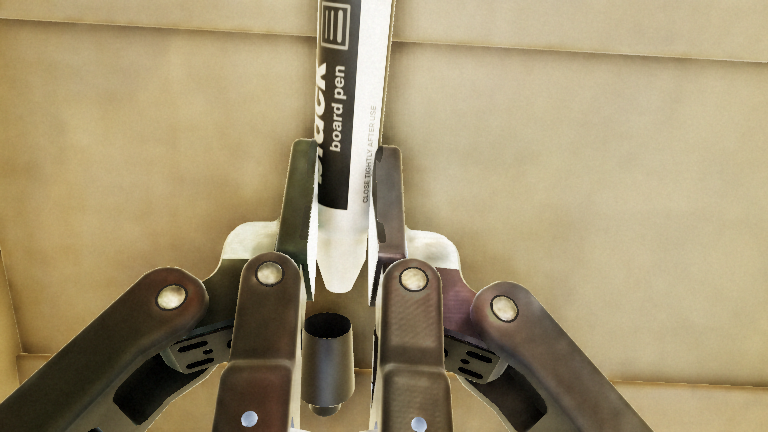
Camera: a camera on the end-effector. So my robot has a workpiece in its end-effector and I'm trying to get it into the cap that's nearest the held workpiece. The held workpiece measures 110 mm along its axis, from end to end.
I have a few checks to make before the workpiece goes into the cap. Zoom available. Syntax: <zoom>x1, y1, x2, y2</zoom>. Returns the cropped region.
<zoom>160, 110, 420, 370</zoom>
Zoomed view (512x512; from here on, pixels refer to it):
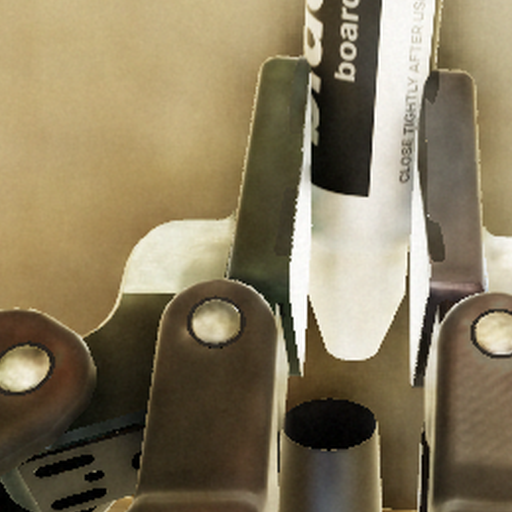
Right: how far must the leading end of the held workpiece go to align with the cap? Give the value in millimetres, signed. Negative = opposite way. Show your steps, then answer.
Leading end at x=352, y=345, cap at x=329, y=425
Gap along the axis ≈ 12.8 mm
Pushed straight in, it lands at x=349, y=418
Its miss has a component of 20.1 px right
Scale that way ≈ 6.48 px/mm
Offset = 20.1 / 6.48 = 3.1 mm
Answer: -3.1
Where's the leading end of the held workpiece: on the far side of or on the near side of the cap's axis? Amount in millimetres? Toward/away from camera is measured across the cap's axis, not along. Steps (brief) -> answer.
Leading end at x=352, y=345, cap at x=329, y=425
Gap along the axis ≈ 12.8 mm
Pushed straight in, it lands at x=349, y=418
Its miss has a component of 6.7 px to the far side
Scale that way ≈ 3.53 px/mm
Offset = 6.7 / 3.53 = 1.9 mm
Answer: Far side, 1.9 mm
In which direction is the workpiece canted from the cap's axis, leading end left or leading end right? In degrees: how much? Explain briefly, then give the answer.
Leading end at x=352, y=345
50 mm back along its center line: x=372, y=21
If it were straight, that would be at x=363, y=14
The difference has a component of 8.8 px right
At about 7.55 px/mm, that's 8.8 / 7.55 = 1.2 mm
Its back end leans asin(1.2 / 50) = 1° that way, so its leading end points left
Answer: Left, 1°
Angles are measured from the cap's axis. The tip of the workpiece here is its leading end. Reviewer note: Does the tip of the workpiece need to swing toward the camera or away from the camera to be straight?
The tip needs to swing 4° toward the camera.
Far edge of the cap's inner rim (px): x=330, y=400
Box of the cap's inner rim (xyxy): [282, 400, 375, 451]
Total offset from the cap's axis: 3.6 mm
